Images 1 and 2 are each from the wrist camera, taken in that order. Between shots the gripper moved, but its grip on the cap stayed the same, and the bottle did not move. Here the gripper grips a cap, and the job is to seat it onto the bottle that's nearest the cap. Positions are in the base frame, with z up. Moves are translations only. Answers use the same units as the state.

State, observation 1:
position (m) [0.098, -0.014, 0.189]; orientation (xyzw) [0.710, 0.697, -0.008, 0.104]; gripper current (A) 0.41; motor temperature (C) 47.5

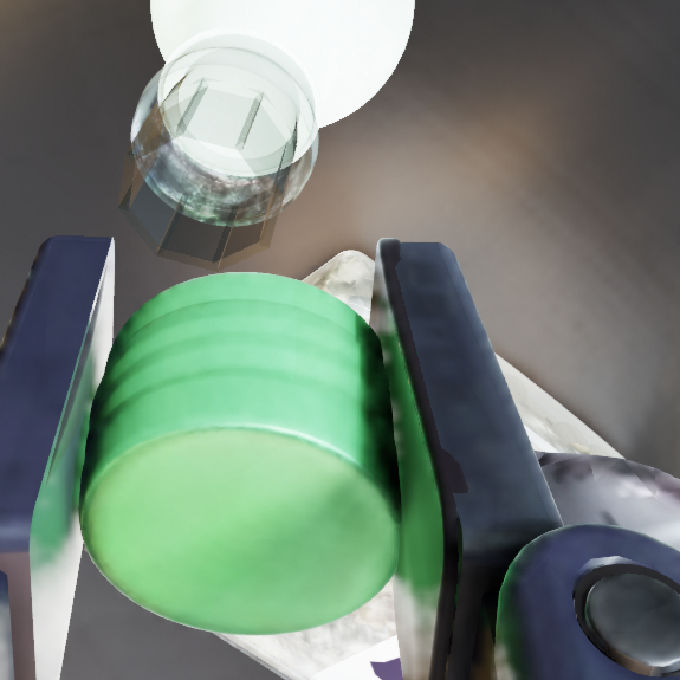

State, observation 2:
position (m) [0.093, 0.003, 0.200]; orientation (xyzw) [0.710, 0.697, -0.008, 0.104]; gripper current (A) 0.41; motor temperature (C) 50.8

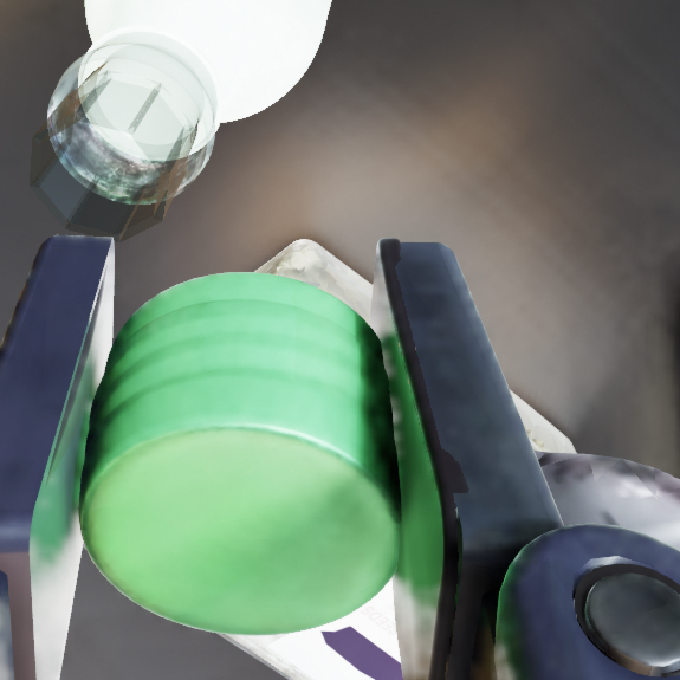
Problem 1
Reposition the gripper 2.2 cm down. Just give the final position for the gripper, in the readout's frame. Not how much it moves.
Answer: [0.093, 0.003, 0.178]
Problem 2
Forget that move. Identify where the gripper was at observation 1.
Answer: [0.098, -0.014, 0.189]
